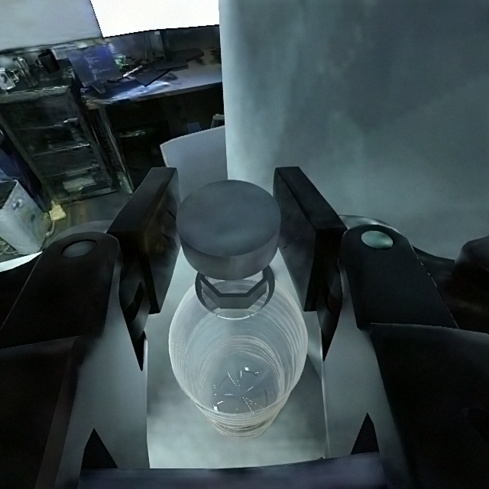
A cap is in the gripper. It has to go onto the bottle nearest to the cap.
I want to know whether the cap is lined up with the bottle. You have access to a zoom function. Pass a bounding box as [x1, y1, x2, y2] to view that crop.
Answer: [130, 190, 290, 350]
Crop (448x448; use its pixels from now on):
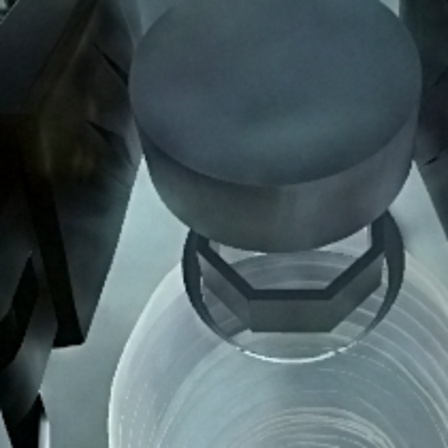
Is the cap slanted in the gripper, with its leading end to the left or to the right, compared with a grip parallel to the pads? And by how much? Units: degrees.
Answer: right, 2°
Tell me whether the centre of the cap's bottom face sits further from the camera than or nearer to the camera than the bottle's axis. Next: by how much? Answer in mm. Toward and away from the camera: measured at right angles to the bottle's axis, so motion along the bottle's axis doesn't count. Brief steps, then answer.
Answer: Leading end at x=280, y=139, bottle at x=291, y=218
Gap along the axis ≈ 12.0 mm
Pushed straight on, it lands at x=285, y=204
Its miss has a component of 13.5 px further from the camera
Scale that way ≈ 7.23 px/mm
Offset = 13.5 / 7.23 = 1.9 mm
Answer: further, 1.9 mm
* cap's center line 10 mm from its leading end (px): x=275, y=72
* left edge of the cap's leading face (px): x=146, y=147
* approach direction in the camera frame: [0.00, 0.62, 0.78]
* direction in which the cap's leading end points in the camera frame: [0.01, 0.61, 0.79]
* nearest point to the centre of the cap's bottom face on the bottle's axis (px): x=287, y=152
